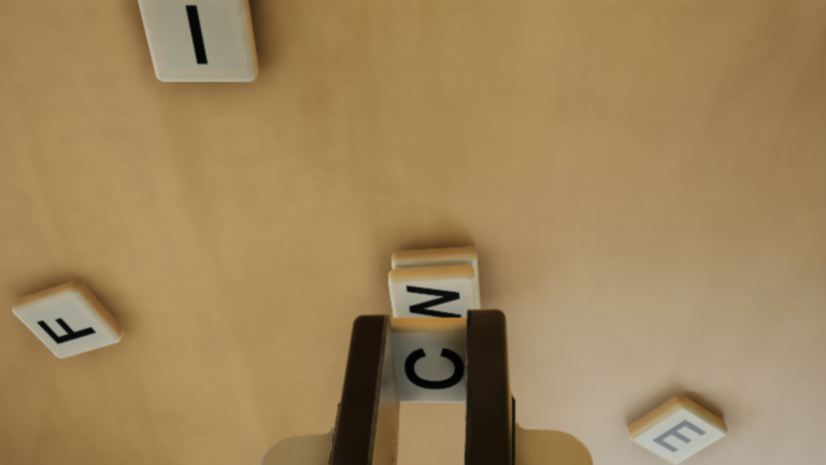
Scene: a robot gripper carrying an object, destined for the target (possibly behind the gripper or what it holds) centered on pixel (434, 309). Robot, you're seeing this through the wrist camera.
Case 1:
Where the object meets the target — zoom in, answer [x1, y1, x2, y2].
[290, 140, 540, 390]
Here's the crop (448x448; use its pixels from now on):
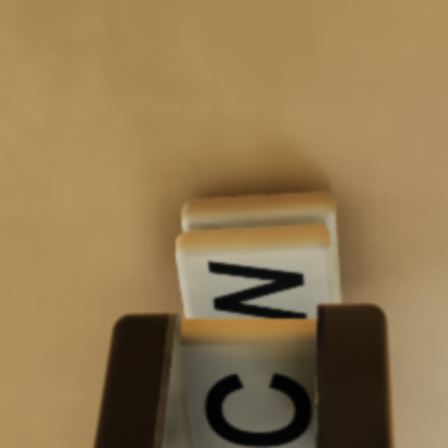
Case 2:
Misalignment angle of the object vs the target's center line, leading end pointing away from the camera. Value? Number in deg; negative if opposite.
10.5
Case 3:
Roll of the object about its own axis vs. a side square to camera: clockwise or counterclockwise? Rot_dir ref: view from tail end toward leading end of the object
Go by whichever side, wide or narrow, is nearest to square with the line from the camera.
counterclockwise
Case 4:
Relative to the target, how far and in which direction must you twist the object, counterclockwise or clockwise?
Twist it 2.4° counterclockwise.
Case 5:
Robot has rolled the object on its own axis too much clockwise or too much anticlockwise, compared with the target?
clockwise
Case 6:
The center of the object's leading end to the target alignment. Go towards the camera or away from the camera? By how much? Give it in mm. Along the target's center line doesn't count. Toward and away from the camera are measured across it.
away, 4.6 mm
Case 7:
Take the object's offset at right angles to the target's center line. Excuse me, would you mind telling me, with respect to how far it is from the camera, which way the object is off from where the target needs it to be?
Too near the camera
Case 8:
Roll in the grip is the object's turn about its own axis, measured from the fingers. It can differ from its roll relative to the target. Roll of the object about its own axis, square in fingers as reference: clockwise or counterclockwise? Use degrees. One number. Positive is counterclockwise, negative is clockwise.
-1.9
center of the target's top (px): (258, 303)
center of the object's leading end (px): (259, 384)
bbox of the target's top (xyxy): [173, 242, 338, 360]
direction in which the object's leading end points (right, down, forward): [0.07, -0.47, 0.88]
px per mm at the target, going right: 8.1
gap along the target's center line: 17.5 mm
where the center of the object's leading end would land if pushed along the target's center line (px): (260, 276)
